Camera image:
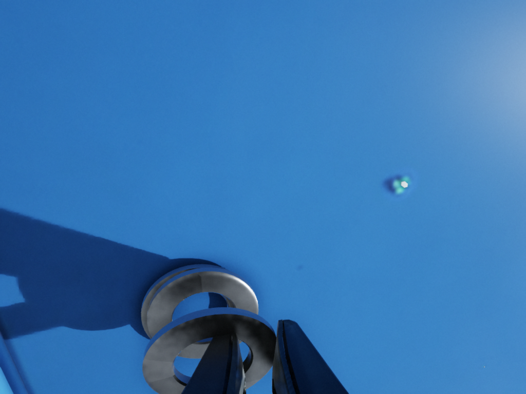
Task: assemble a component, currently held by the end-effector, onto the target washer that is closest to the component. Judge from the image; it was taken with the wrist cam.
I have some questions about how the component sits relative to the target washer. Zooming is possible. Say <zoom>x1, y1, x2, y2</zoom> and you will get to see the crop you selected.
<zoom>120, 154, 360, 394</zoom>
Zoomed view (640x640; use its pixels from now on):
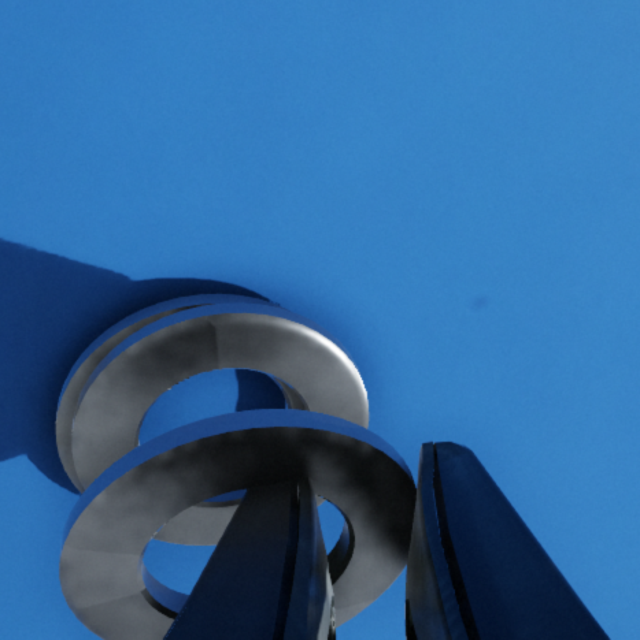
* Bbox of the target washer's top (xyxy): [72, 317, 369, 551]
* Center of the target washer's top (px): [225, 439]
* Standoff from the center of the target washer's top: 18 mm
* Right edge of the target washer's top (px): [371, 412]
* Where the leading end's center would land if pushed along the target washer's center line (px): [224, 393]

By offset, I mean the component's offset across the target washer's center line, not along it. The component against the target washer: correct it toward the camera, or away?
away

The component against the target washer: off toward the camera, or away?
toward the camera

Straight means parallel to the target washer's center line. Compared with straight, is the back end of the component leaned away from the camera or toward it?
Away from the camera

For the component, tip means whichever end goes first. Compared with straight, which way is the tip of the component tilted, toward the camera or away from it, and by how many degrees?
Toward the camera, 7°
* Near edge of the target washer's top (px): [208, 318]
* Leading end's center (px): [243, 531]
